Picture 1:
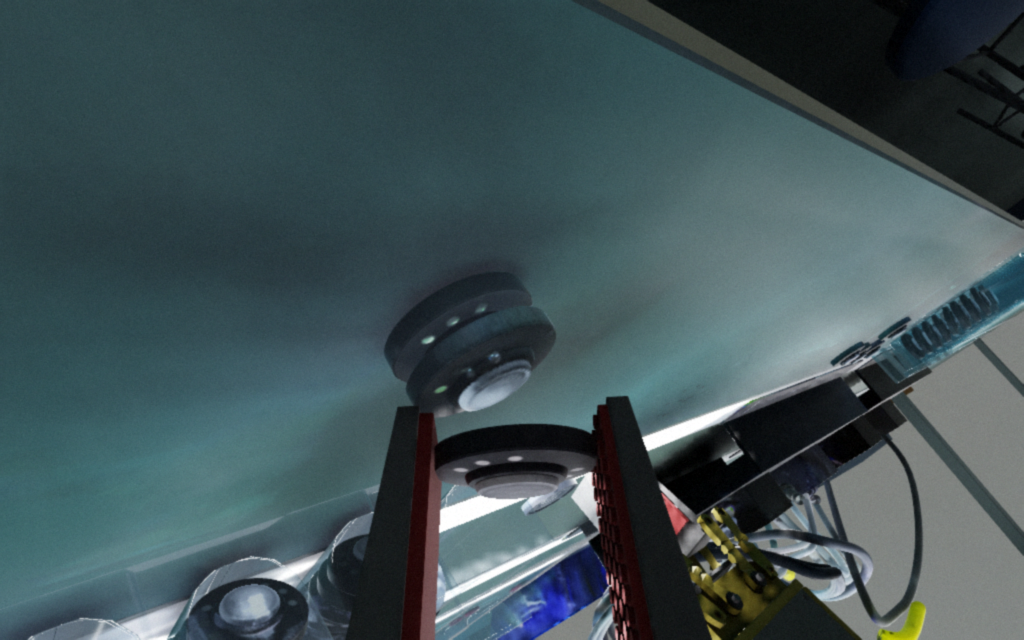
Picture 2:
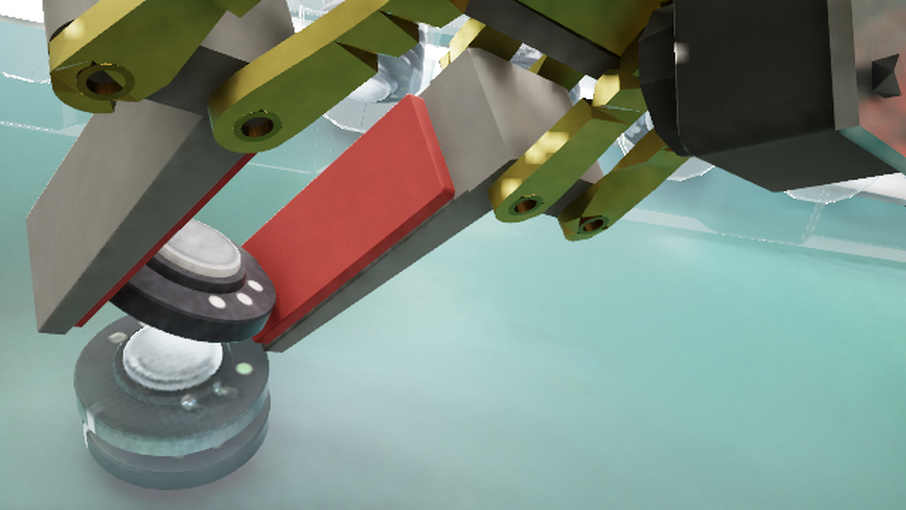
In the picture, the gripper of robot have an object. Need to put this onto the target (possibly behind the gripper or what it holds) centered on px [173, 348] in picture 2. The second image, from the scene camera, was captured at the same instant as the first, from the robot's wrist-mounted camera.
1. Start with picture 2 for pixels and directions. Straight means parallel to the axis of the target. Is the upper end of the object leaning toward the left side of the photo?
No
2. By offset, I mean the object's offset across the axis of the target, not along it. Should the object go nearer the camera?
Yes
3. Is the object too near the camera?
No
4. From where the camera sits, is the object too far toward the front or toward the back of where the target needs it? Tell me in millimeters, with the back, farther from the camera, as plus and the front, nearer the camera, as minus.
+5.1 mm
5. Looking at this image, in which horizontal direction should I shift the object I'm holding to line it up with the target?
To the left.
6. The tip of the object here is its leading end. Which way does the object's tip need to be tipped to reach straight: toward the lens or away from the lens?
Away from the lens, by 9°.
